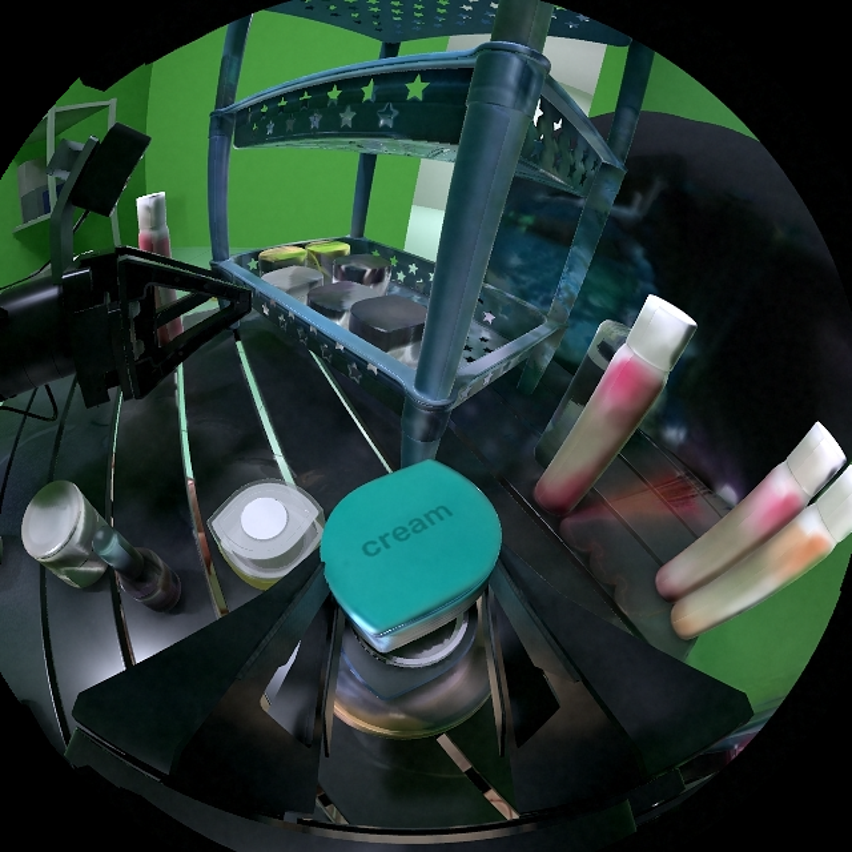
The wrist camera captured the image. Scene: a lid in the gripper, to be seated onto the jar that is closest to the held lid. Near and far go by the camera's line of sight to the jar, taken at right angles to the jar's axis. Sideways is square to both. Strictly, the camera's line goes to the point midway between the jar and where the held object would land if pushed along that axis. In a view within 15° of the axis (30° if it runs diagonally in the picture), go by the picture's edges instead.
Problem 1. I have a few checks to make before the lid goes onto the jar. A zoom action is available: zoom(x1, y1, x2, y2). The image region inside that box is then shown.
zoom(260, 400, 600, 740)
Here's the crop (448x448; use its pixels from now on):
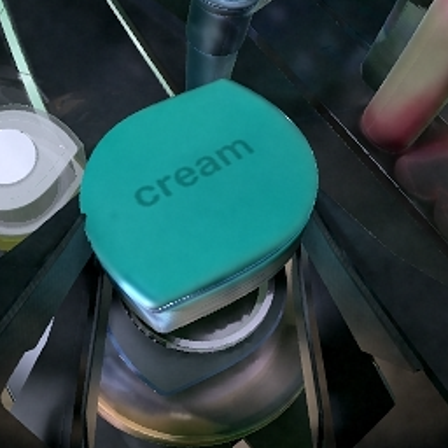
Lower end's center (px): [199, 209]
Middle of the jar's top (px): [199, 273]
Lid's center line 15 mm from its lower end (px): [197, 171]
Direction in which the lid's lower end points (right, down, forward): [0.00, 0.81, 0.59]
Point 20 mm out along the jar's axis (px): [215, 246]
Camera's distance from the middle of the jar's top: 10.6 cm
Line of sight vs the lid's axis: 31.7°
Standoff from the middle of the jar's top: 6.7 mm
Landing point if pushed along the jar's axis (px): [195, 220]

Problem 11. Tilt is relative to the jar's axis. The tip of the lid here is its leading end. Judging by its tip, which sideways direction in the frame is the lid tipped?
Right

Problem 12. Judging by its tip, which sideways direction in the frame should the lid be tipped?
Left

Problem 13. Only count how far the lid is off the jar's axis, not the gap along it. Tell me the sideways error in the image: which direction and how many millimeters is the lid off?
Left, 6.1 mm

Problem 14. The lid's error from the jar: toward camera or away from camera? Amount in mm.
Away from camera, 12.1 mm.

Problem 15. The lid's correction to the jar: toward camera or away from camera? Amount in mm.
Toward camera, 12.1 mm.

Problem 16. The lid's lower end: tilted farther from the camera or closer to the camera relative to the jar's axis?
Closer
